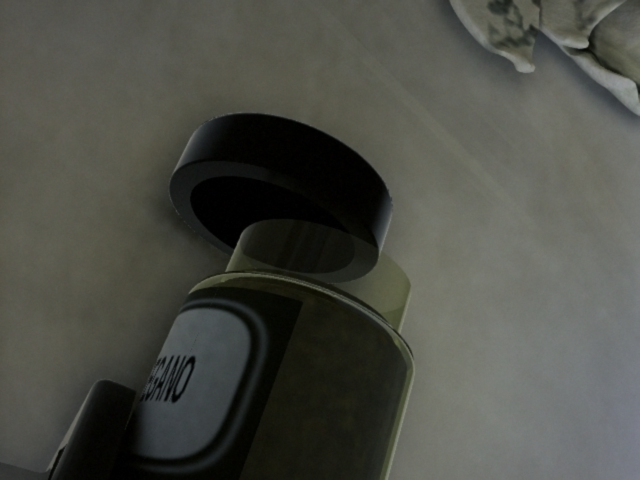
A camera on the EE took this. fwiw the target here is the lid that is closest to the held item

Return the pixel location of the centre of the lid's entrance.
(271, 229)
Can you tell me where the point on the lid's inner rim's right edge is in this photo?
(353, 260)
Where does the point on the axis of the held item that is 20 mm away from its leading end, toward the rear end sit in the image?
(290, 365)
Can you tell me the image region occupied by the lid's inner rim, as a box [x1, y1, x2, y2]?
[189, 176, 354, 273]
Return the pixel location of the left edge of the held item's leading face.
(240, 238)
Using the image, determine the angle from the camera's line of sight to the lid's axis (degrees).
64
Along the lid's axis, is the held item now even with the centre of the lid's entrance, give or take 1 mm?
No
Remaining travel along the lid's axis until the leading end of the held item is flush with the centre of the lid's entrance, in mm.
6.1 mm
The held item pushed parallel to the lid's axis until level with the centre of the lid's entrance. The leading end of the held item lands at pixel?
(333, 243)
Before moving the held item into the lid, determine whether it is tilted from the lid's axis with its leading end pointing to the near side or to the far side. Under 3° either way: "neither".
neither
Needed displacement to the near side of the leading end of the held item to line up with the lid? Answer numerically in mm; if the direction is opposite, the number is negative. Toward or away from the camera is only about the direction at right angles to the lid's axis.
-3.8
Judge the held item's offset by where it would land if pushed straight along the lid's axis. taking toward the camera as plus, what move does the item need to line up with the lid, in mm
-3.8 mm
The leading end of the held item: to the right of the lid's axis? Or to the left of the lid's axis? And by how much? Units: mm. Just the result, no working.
12.5 mm right
